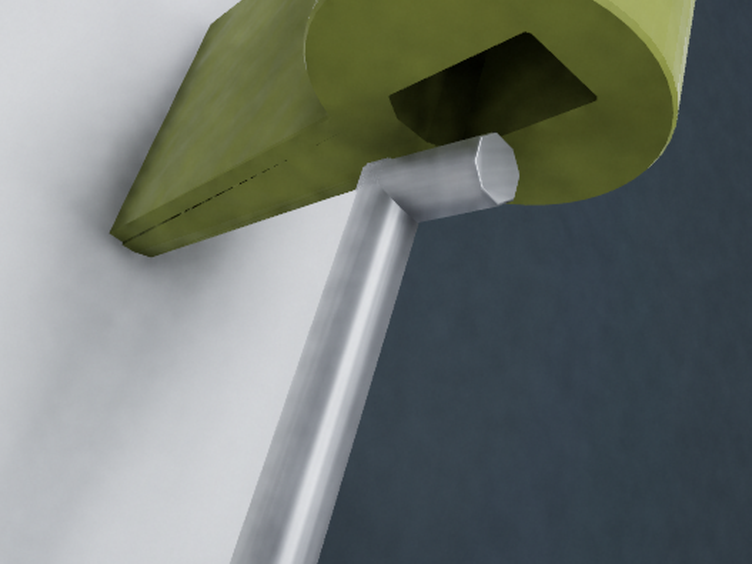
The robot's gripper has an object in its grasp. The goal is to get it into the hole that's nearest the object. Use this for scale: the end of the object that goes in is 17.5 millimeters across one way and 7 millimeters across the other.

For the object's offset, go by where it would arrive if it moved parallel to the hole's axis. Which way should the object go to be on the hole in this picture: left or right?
right
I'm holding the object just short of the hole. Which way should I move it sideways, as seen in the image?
Right.
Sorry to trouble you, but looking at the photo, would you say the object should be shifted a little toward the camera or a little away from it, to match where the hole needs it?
toward
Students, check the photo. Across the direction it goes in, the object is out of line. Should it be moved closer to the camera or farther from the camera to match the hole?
Closer
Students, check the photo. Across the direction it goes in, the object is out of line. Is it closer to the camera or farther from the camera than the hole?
Farther
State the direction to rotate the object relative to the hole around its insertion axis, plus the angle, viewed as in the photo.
counterclockwise, 6.5°
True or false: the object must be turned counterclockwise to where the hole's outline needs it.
True
